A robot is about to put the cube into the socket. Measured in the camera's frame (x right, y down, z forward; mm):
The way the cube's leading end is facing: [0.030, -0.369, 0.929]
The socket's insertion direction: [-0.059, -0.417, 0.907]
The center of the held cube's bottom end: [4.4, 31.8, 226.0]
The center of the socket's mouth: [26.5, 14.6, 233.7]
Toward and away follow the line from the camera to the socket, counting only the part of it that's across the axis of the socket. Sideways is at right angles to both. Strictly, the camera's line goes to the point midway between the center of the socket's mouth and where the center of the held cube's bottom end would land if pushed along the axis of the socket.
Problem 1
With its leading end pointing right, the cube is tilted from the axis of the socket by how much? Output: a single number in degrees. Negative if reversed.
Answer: 4

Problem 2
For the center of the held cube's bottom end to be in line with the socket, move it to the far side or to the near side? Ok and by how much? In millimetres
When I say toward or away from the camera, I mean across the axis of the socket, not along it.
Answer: near side, 7 mm

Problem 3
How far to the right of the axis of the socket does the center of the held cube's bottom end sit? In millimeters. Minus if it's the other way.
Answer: -25

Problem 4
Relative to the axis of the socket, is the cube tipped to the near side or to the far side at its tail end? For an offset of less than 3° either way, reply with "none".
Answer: near side
